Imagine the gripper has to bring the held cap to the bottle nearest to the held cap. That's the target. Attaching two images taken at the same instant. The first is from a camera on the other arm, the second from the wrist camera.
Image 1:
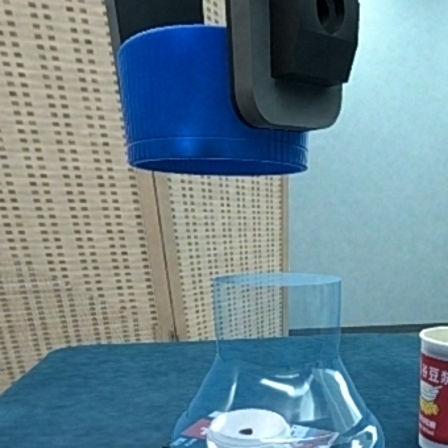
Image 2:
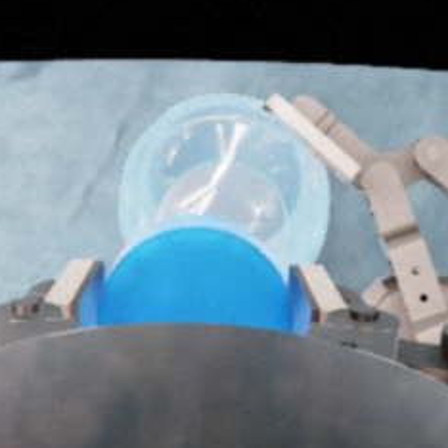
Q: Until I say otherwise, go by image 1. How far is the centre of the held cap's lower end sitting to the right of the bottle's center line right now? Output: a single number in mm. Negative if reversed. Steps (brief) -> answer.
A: Leading end at (220, 168), bottle at (277, 277)
Gap along the axis ≈ 24.6 mm
Pushed straight on, it lands at (225, 279)
Its miss has a component of 51.5 px to the left
Scale that way ≈ 3.87 px/mm
Offset = 51.5 / 3.87 = 13.3 mm
Final answer: -13.3
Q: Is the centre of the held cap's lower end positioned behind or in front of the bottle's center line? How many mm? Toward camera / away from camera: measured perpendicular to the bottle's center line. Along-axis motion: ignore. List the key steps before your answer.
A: Leading end at (220, 168), bottle at (277, 277)
Gap along the axis ≈ 24.6 mm
Pushed straight on, it lands at (225, 279)
Its miss has a component of 1.4 px toward the viewer
Scale that way ≈ 0.42 px/mm
Offset = 1.4 / 0.42 = 3.3 mm
Final answer: In front, 3.3 mm
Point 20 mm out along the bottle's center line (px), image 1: (276, 192)
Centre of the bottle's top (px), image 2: (222, 232)
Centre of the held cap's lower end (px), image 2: (196, 304)
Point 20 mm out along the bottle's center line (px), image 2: (222, 245)
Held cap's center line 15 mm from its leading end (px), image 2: (195, 320)
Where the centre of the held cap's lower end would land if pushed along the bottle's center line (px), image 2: (199, 281)
